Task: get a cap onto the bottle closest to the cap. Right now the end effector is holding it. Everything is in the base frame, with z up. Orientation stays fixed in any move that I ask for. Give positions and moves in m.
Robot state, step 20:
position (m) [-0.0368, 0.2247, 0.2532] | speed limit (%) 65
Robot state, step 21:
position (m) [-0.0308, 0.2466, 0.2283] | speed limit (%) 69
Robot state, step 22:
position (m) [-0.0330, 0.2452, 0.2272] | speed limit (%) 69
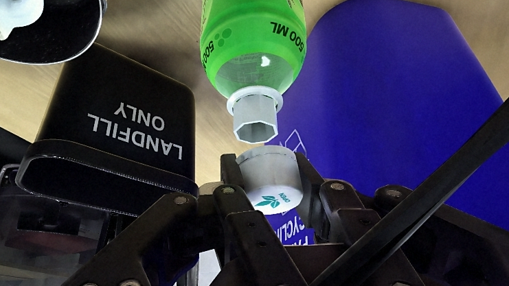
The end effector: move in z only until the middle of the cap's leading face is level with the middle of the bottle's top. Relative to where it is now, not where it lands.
[0.0000, 0.0000, -0.0254]
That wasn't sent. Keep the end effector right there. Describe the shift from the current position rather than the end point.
[0.0000, 0.0000, 0.0000]
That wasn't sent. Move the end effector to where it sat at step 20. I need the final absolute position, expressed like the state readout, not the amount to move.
[-0.0368, 0.2247, 0.2532]
